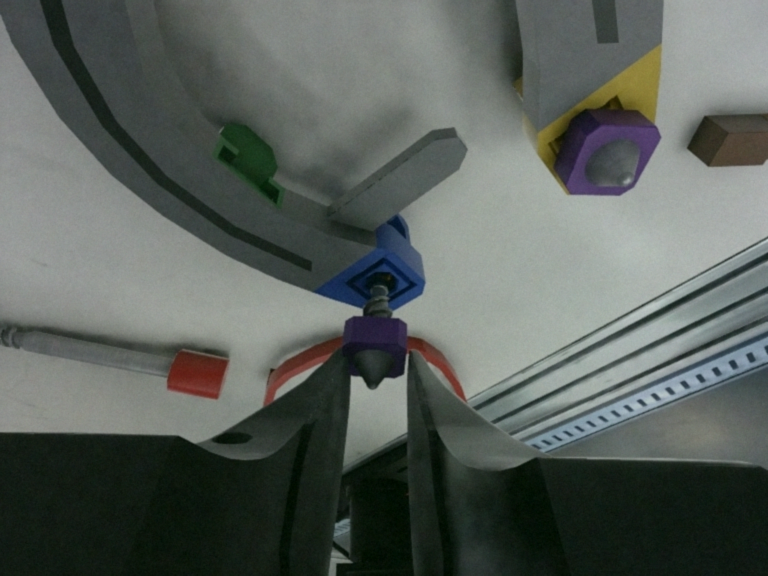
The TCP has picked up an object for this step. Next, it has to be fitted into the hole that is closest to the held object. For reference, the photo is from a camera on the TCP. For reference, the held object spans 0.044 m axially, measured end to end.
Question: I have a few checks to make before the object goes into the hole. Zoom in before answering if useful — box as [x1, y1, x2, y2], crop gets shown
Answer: [330, 240, 430, 340]
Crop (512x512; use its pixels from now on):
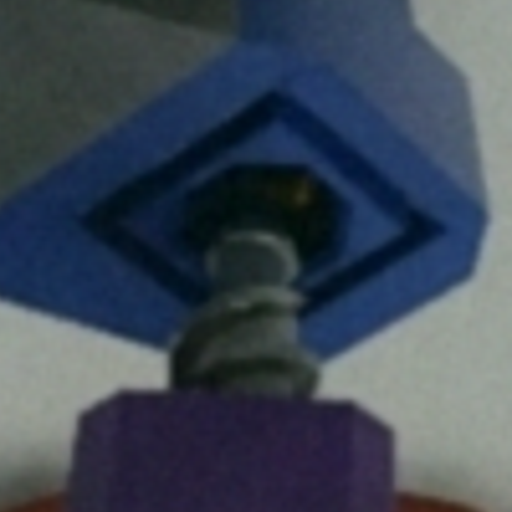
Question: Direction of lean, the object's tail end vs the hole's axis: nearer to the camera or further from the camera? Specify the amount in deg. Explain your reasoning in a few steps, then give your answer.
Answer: Leading end at [253, 236]
20 mm back along its center line: [238, 448]
If it were straight, that would be at [264, 442]
The difference has a component of 5.1 px further from the camera
At about 9.1 px/mm, that's 5.1 / 9.1 = 0.6 mm
Its tail end leans asin(0.6 / 20) = 2° that way, so its leading end points nearer to the camera
Answer: Further, 2°
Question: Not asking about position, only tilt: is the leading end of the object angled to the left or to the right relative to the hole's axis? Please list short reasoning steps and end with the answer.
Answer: Leading end at [253, 236]
20 mm back along its center line: [238, 448]
If it were straight, that would be at [264, 442]
The difference has a component of 26.3 px to the left
At about 14.43 px/mm, that's 26.3 / 14.43 = 1.8 mm
Its tail end leans asin(1.8 / 20) = 5° that way, so its leading end points to the right
Answer: Right
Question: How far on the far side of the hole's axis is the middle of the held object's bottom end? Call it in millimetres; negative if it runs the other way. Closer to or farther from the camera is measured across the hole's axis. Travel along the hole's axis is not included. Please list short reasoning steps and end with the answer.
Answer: Leading end at [253, 236], hole at [261, 227]
Gap along the axis ≈ 0.5 mm
Pushed straight in, it lands at [253, 232]
Its miss has a component of 4.9 px further from the camera
Scale that way ≈ 9.27 px/mm
Offset = 4.9 / 9.27 = 0.5 mm
Answer: +0.5
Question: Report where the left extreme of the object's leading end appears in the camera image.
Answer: [212, 236]
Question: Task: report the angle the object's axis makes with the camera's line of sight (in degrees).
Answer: 47°
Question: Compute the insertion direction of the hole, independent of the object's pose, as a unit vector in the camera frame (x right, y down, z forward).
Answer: [-0.04, -0.71, 0.70]
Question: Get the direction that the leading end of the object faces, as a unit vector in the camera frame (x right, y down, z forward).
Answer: [0.05, -0.74, 0.68]
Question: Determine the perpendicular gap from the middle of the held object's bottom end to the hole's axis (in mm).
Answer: 0.8 mm
